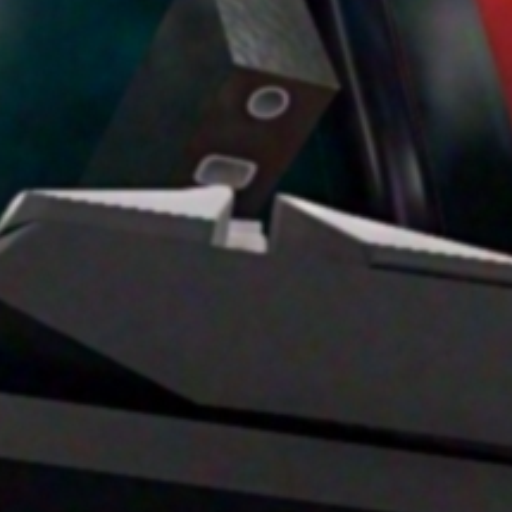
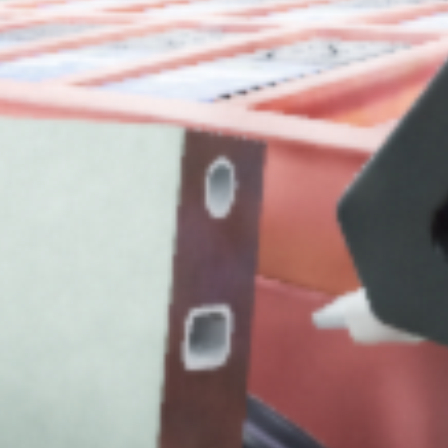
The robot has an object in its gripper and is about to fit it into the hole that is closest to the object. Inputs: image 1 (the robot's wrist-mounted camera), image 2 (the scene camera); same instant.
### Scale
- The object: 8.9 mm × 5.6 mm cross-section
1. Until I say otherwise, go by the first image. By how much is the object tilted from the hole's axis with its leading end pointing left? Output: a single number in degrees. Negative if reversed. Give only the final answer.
-10.3
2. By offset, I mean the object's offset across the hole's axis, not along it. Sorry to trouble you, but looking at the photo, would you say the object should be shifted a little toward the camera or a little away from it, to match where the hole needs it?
away
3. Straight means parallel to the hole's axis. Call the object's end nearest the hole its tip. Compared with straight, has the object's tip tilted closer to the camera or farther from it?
Farther from the camera.
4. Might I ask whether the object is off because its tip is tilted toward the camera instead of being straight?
No
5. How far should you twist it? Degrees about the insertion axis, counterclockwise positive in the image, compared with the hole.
-21.9
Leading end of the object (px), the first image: [242, 223]
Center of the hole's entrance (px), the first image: [225, 172]
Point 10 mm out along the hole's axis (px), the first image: [234, 211]
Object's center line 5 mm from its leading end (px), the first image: [241, 240]
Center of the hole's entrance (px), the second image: [208, 337]
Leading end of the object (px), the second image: [329, 311]
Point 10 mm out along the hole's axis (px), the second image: [276, 347]
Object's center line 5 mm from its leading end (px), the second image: [360, 310]
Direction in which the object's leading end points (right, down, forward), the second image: [-0.67, 0.13, 0.73]
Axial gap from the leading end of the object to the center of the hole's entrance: 18.2 mm
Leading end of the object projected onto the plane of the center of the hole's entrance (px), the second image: [200, 294]
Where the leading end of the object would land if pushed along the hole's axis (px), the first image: [223, 150]
